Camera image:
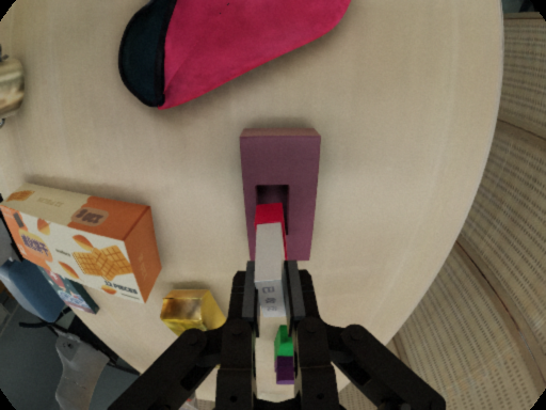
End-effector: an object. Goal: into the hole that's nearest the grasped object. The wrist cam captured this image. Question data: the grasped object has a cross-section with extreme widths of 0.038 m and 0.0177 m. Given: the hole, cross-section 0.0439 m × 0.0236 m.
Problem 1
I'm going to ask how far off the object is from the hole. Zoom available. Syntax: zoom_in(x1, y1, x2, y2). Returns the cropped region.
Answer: zoom_in(180, 140, 380, 340)
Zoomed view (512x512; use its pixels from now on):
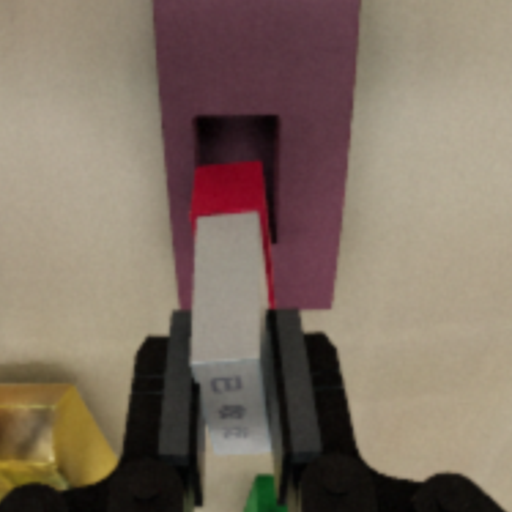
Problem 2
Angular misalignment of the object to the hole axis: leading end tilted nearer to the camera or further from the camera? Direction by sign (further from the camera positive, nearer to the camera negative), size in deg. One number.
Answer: 0.2
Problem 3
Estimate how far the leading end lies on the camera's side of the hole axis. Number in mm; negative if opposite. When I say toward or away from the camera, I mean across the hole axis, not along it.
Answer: -7.1
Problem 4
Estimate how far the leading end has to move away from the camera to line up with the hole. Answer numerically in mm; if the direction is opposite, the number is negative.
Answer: -7.1
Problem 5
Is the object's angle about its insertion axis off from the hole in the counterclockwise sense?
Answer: Yes.
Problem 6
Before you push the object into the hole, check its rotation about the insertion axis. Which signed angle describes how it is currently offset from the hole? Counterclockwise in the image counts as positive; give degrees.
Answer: +5.6°
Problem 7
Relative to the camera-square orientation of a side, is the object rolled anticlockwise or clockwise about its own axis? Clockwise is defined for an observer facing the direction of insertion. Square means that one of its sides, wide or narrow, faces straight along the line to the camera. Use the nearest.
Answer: Anticlockwise
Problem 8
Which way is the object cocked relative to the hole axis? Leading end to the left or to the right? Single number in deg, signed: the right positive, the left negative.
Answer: 0.6
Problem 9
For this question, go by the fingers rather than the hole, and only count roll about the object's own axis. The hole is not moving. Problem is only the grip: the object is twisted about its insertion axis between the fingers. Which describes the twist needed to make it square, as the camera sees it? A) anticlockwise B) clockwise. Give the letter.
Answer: B
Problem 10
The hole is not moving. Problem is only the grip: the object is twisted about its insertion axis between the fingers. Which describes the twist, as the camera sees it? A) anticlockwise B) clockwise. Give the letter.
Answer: A
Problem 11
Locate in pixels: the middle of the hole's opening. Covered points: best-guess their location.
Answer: [237, 184]
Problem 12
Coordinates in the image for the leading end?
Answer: [236, 221]
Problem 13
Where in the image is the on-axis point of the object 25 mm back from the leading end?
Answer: [235, 280]
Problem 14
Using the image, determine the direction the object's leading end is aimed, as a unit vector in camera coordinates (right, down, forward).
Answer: [0.00, -0.51, 0.86]
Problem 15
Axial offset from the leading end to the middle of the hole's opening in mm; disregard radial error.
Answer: 7.9 mm
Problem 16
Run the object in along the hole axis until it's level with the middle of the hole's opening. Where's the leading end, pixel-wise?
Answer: [236, 205]
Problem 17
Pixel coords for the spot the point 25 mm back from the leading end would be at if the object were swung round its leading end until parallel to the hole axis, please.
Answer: [237, 280]
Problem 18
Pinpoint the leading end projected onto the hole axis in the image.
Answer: [237, 200]
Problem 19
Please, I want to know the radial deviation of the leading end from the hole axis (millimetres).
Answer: 7.1 mm
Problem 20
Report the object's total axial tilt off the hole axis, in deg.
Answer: 0.7°
